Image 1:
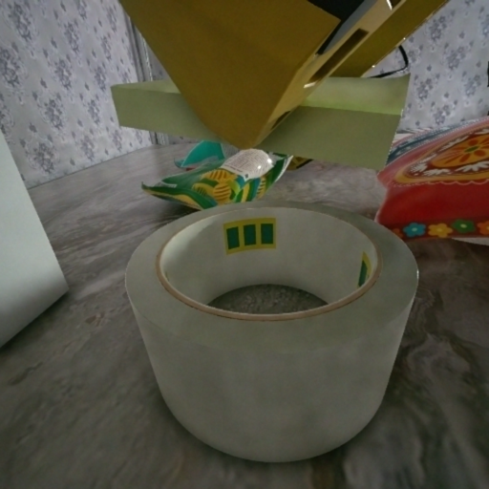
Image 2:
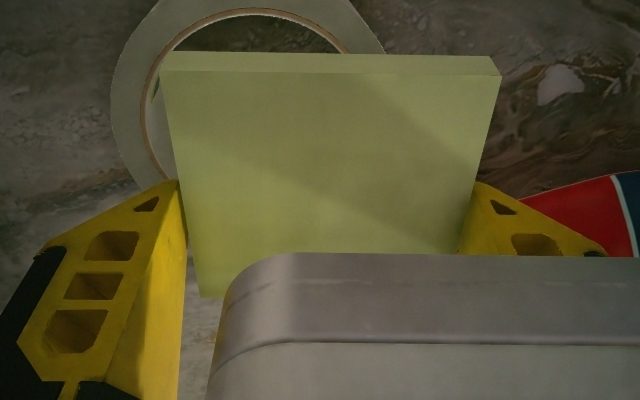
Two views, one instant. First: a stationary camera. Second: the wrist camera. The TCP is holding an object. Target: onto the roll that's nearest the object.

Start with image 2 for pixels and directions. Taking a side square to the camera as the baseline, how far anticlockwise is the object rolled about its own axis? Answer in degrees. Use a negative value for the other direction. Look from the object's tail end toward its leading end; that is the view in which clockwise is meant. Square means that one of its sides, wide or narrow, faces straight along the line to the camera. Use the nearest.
-3
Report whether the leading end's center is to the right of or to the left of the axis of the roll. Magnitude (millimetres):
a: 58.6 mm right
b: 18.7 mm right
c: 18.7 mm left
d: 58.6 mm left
b
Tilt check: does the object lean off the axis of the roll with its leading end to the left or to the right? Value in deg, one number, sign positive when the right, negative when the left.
6
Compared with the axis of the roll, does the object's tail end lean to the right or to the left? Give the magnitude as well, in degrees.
left, 6°
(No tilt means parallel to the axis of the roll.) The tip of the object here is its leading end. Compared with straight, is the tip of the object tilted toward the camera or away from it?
The tip is tilted 7° toward the camera.
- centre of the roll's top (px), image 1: (264, 243)
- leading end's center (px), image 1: (278, 118)
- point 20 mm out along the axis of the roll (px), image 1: (263, 191)
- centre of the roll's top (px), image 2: (259, 127)
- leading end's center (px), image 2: (325, 179)
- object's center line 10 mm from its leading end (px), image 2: (326, 202)
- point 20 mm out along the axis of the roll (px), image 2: (259, 153)
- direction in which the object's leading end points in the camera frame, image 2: [-0.01, -0.63, 0.77]
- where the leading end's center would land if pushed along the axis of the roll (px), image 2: (312, 121)
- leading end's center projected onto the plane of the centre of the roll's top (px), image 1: (278, 223)
